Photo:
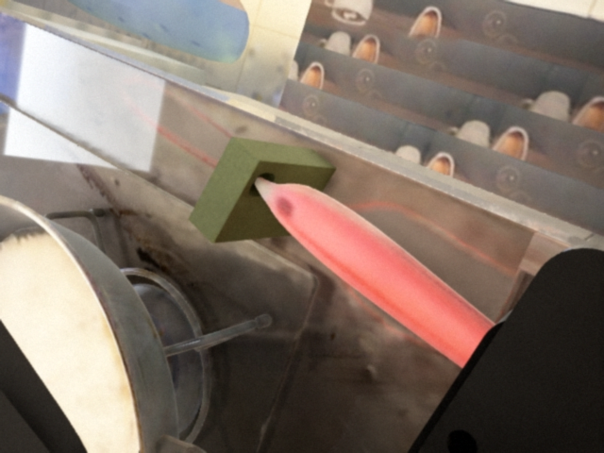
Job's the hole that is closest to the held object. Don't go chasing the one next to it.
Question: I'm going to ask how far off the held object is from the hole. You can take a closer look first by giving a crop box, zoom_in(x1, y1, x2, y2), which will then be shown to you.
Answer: zoom_in(200, 130, 300, 230)
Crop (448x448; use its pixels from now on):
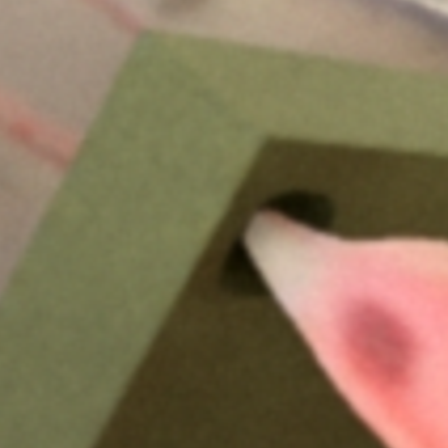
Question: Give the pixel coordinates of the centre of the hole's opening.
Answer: (277, 245)
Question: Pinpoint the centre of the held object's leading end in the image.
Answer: (261, 229)
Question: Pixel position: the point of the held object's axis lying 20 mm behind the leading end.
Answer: (391, 328)
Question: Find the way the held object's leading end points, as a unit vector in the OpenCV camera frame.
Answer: [-0.67, -0.52, 0.54]
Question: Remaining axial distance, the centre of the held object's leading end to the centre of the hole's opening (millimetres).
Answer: 1.2 mm
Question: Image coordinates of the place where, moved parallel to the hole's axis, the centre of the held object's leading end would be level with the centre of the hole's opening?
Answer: (253, 222)
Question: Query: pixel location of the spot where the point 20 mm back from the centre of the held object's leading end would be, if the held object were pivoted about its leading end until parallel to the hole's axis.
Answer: (395, 348)
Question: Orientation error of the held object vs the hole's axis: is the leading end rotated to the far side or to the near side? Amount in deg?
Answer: Far side, 8.6 degrees
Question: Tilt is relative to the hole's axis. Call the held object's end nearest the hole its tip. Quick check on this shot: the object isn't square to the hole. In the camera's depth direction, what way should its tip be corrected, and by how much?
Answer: Toward the camera, 8.6°
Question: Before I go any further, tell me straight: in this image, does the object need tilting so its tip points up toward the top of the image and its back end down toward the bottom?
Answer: Yes
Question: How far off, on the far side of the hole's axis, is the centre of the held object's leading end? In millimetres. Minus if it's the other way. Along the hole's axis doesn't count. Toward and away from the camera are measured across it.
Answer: -6.6
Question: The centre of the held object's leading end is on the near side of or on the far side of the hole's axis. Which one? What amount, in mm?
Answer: Near side, 6.6 mm
